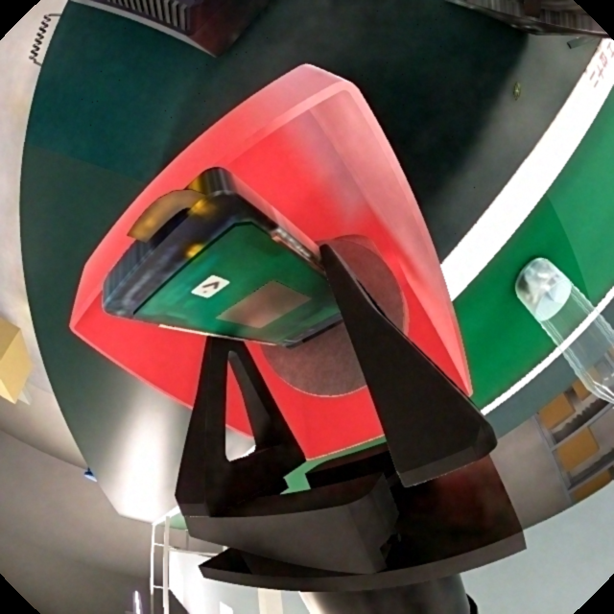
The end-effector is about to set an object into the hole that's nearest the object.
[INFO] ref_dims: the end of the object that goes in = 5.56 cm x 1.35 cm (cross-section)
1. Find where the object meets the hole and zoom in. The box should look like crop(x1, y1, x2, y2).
crop(50, 100, 420, 470)
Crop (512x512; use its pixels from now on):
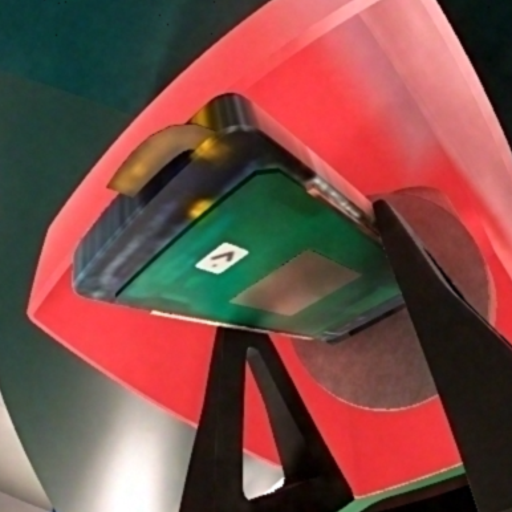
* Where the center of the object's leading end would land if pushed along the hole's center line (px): (384, 302)
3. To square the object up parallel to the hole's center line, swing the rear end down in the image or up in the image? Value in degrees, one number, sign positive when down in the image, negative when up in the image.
4
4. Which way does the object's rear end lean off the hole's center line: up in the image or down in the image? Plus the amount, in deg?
Up, 4 degrees
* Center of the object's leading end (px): (379, 301)
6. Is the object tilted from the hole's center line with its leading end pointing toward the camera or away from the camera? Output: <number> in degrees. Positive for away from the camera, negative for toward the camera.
-4
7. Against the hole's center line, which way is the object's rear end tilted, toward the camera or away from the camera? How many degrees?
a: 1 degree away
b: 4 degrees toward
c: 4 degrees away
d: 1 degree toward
c
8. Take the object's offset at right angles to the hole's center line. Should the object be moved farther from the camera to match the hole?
Yes
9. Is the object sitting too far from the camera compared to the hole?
No
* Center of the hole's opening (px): (377, 299)
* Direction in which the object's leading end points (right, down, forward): [0.45, 0.19, 0.87]
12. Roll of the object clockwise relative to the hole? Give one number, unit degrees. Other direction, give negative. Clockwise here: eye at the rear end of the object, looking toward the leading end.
1
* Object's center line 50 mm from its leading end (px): (311, 274)
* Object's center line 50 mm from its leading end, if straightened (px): (318, 289)
